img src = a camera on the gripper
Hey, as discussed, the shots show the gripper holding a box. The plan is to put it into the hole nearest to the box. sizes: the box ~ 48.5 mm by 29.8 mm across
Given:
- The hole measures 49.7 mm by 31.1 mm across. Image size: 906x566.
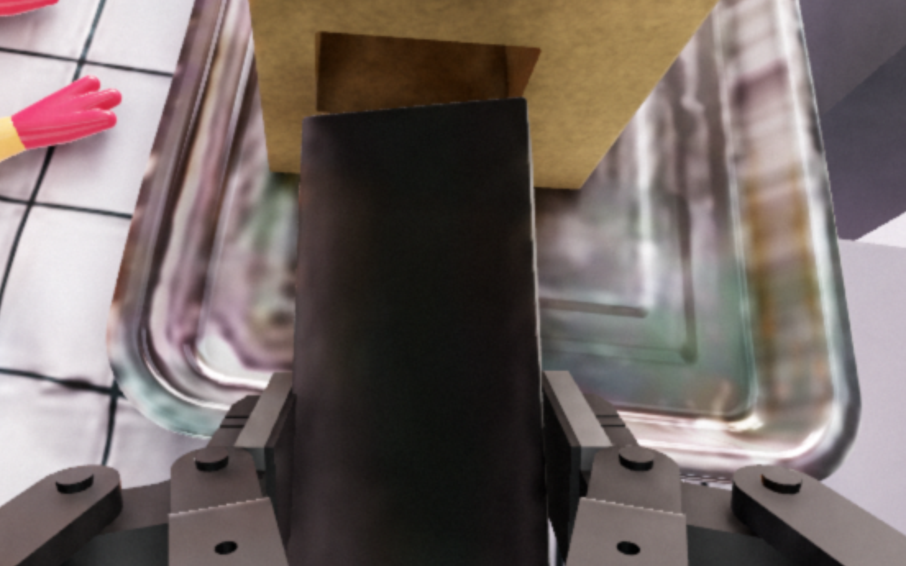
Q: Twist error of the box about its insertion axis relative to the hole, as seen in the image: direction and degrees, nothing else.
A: counterclockwise 17°
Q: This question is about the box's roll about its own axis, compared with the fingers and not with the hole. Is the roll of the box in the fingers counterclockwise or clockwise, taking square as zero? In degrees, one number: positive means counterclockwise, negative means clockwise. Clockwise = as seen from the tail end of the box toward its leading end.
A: 10
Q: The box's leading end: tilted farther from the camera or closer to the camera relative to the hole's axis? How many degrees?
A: 4° closer
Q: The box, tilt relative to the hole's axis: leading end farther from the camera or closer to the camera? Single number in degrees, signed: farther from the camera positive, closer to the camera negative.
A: -4
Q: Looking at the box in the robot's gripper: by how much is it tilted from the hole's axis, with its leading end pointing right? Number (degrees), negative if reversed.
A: 0
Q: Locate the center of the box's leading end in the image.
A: (423,135)
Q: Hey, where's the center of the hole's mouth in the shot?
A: (421,82)
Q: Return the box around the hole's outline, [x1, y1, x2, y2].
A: [314, 30, 544, 124]
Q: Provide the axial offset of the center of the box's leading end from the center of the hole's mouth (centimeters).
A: 1.3
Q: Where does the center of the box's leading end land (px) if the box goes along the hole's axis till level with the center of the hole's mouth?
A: (422,86)
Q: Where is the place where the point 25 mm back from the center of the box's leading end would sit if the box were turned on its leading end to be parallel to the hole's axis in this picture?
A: (423,235)
